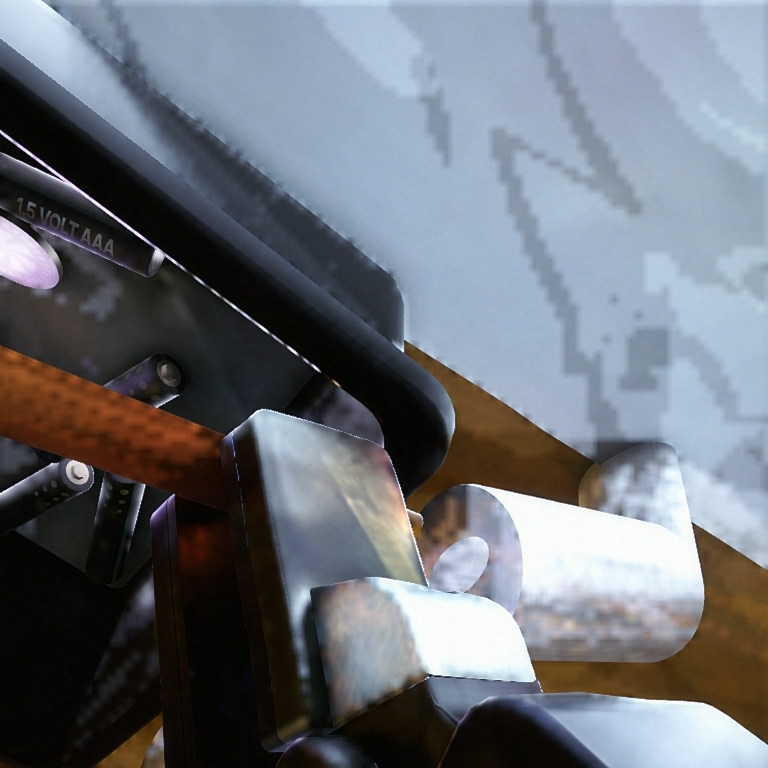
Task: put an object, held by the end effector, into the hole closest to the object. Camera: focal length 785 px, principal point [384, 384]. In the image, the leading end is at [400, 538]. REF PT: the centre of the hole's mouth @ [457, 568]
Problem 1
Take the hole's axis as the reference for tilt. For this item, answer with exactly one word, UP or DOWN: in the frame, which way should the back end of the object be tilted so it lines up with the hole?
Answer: DOWN
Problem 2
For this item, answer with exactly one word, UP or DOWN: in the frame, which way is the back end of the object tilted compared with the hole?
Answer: UP
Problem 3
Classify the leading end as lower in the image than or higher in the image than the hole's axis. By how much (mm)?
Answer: 3.2 mm higher
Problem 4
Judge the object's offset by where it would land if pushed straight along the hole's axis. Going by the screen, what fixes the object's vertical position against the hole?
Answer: Bring it lower
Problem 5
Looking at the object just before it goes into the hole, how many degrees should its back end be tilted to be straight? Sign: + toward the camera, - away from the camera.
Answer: +2°
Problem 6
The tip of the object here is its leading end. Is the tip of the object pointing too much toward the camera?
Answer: Yes
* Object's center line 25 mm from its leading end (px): [259, 487]
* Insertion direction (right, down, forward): [0.76, 0.23, 0.61]
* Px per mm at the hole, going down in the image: 6.7
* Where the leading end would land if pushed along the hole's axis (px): [450, 546]
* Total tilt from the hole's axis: 9 deg
